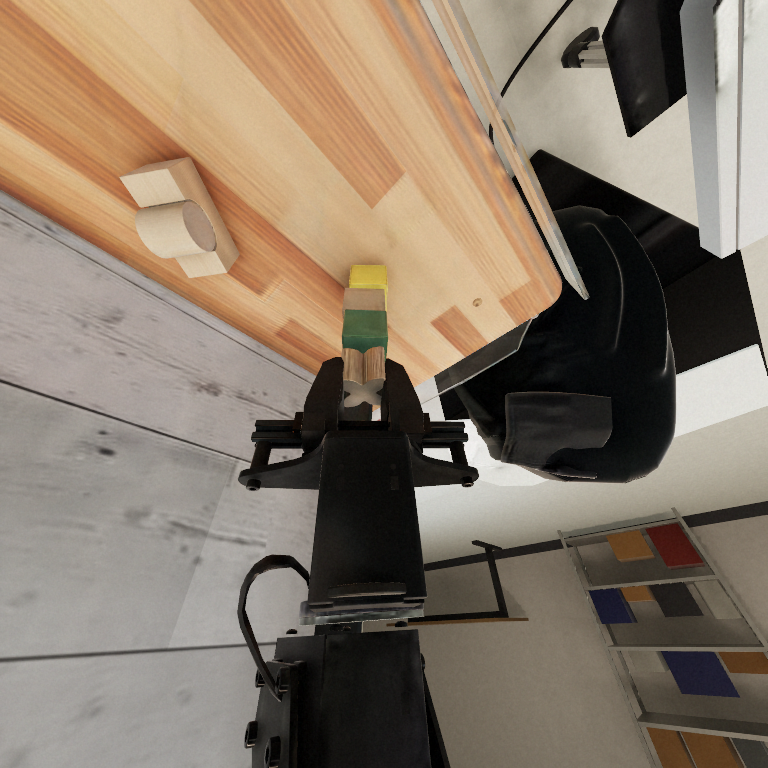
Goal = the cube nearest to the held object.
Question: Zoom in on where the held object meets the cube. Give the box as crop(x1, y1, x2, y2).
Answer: crop(310, 310, 450, 450)
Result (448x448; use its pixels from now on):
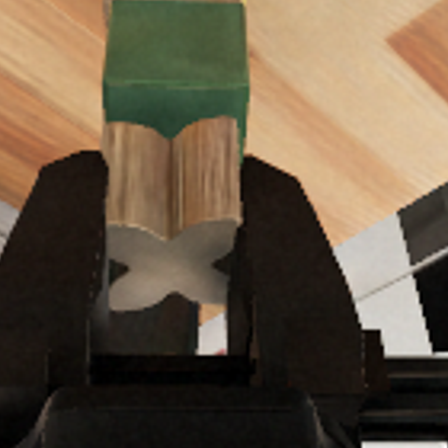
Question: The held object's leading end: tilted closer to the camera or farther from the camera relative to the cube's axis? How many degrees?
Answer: 1° closer
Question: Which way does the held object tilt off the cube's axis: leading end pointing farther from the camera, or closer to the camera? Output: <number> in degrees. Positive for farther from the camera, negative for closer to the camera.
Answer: -1
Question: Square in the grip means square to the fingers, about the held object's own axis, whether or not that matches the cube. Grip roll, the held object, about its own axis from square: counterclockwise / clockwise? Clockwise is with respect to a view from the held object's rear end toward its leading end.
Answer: counterclockwise
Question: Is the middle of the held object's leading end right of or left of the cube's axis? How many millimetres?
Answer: 0.3 mm left
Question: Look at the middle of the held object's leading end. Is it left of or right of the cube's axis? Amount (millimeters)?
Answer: 0.3 mm left
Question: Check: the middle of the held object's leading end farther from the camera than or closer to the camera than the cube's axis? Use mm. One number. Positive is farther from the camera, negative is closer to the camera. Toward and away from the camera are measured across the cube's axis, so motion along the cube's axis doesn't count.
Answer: -5.6
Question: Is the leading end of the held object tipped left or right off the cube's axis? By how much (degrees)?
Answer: 0°
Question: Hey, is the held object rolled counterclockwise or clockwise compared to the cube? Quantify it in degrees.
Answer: 6° counterclockwise
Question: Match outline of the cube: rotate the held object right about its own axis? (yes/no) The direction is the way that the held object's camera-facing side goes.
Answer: yes
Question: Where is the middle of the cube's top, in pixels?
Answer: (175, 140)
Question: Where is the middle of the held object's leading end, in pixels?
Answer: (173, 166)
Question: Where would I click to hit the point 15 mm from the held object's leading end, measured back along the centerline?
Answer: (172, 226)
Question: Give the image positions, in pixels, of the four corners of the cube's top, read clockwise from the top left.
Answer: (100, 81), (251, 85), (241, 192), (107, 189)
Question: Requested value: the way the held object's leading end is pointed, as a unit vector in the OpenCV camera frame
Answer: [-0.03, -0.76, 0.65]
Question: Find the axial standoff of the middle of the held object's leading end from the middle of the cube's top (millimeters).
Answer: 13.2
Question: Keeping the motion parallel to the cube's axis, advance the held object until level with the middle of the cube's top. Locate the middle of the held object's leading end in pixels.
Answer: (174, 119)
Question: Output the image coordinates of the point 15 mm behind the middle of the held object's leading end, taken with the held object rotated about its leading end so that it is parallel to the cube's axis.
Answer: (171, 225)
